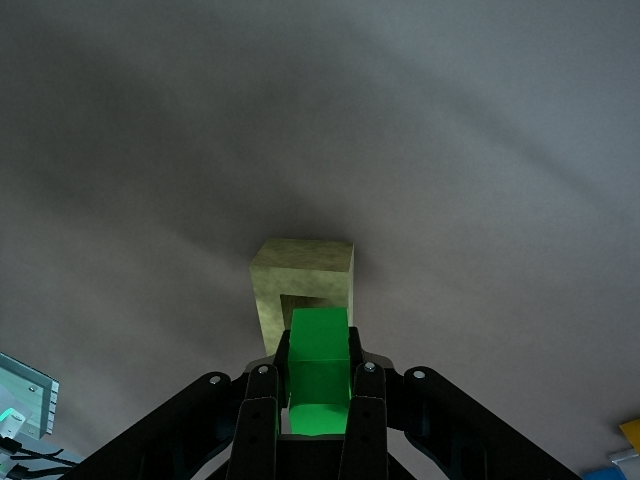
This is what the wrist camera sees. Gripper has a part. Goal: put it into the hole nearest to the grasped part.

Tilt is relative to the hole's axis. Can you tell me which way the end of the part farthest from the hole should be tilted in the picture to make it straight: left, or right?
Left
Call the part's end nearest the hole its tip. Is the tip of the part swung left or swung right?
It's swung left.
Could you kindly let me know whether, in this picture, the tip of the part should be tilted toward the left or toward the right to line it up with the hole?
The tip should be tilted toward the right.
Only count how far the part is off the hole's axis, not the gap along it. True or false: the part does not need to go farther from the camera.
False
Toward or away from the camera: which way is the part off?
Toward the camera
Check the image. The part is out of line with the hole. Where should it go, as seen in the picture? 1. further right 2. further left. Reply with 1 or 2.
2
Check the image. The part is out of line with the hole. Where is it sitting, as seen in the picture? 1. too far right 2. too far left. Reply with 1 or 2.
1
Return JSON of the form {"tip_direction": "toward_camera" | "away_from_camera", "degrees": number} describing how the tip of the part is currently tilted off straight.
{"tip_direction": "away_from_camera", "degrees": 3}
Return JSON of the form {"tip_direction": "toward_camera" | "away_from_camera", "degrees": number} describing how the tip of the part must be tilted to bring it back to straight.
{"tip_direction": "toward_camera", "degrees": 3}
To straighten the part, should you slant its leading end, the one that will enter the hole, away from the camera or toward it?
toward
